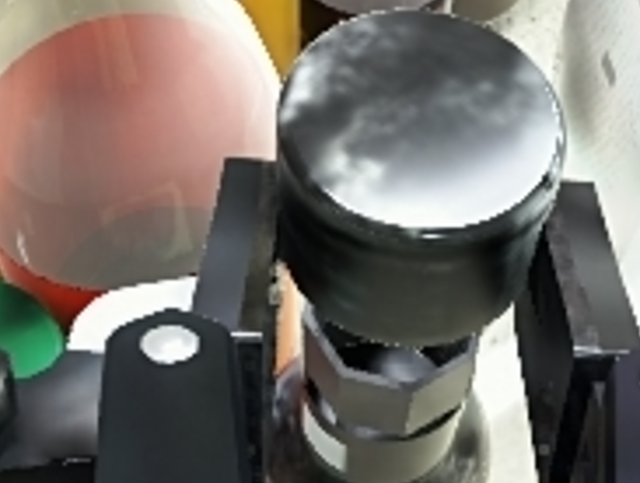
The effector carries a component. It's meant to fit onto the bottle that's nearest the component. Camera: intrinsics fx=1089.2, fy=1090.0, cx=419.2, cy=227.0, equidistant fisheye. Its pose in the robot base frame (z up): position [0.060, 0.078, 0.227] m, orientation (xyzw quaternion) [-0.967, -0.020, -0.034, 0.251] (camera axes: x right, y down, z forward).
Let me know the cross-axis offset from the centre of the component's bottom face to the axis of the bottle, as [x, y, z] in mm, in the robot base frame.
[0.2, 1.0, 0.0]

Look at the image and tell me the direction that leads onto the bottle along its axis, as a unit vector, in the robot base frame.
[0.00, 0.00, -1.00]

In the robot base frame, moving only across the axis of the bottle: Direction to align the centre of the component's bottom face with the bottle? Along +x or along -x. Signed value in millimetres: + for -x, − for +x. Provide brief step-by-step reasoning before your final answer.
Move right ≈ 0.1 mm, along [1.00, -0.09, 0.00]
Move to the far side ≈ 1.0 mm, along [0.09, 1.00, 0.00]
x: 0.1 × 1.0 + 1.0 × 0.09 = 0.2 mm
So: -0.2

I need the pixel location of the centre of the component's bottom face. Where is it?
[406, 230]

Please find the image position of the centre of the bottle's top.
[397, 303]

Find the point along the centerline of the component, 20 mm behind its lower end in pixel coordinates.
[419, 137]

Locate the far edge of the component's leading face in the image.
[420, 127]

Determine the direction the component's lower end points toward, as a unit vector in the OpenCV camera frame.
[-0.08, 0.53, 0.84]

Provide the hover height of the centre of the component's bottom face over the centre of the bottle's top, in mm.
24.4 mm

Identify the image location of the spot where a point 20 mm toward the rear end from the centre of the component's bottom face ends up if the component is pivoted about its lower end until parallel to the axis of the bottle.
[418, 145]

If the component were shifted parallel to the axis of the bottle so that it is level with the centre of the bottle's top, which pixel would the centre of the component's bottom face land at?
[395, 309]
